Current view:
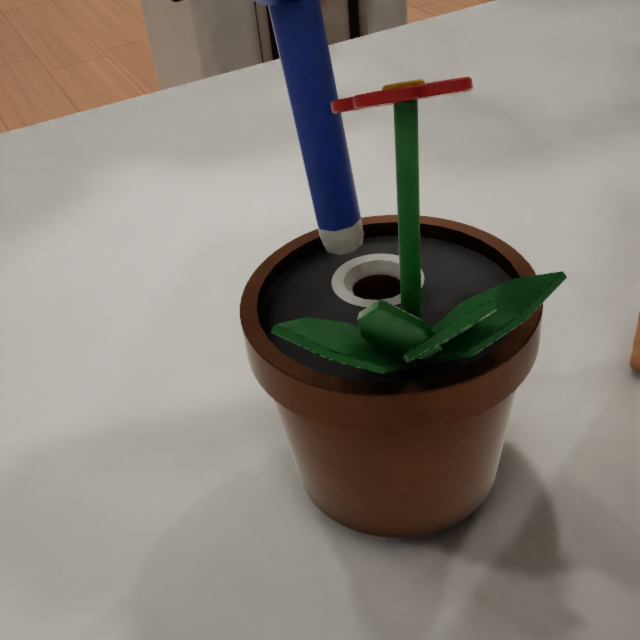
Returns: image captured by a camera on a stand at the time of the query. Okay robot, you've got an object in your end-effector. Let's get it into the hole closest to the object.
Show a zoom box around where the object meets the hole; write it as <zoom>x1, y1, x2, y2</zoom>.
<zoom>230, 110, 460, 340</zoom>
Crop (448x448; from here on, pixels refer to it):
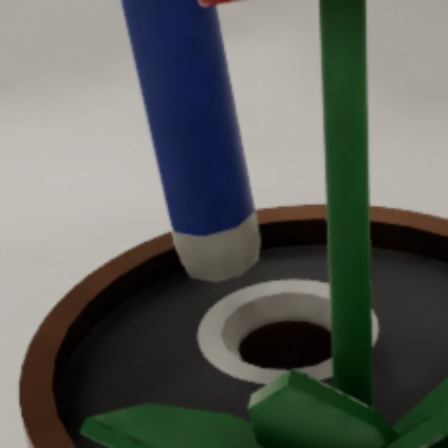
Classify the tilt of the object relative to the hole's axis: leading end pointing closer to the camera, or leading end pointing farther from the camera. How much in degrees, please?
4° closer
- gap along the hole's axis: 6 mm
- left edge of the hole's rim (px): [225, 334]
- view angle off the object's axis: 61°
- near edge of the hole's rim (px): [291, 366]
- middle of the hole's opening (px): [287, 330]
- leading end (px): [222, 264]
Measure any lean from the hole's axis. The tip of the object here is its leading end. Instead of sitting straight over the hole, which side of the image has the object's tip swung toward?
Right
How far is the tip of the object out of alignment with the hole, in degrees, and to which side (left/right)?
6 degrees, right
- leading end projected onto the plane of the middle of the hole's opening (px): [225, 305]
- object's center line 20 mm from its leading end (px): [191, 115]
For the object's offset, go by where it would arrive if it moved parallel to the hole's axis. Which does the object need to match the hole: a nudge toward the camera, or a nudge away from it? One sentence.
It needs a nudge toward the camera.
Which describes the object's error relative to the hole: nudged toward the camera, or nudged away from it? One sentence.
It's nudged away from the camera.
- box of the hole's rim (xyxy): [225, 295, 349, 366]
